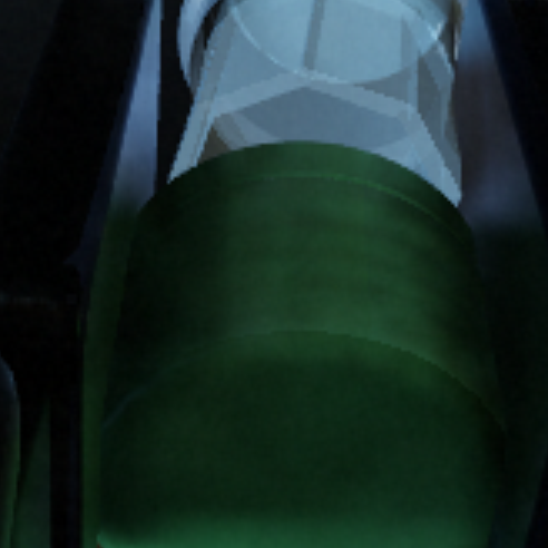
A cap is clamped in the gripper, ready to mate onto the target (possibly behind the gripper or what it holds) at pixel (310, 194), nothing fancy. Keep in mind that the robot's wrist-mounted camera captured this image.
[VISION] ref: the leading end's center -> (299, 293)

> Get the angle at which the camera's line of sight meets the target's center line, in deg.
38°

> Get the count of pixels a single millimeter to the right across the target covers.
14.3

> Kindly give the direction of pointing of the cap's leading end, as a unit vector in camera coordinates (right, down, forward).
[0.00, -0.45, 0.89]

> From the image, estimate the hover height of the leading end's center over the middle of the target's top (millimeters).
3.8 mm

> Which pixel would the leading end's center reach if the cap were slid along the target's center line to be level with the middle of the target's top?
(304, 257)

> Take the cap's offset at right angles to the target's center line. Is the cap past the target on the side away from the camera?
Yes

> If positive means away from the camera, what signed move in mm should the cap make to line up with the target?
-5.7 mm

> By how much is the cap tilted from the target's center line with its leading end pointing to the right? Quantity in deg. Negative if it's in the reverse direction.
-6

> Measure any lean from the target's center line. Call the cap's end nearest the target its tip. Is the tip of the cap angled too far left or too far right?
Too far left
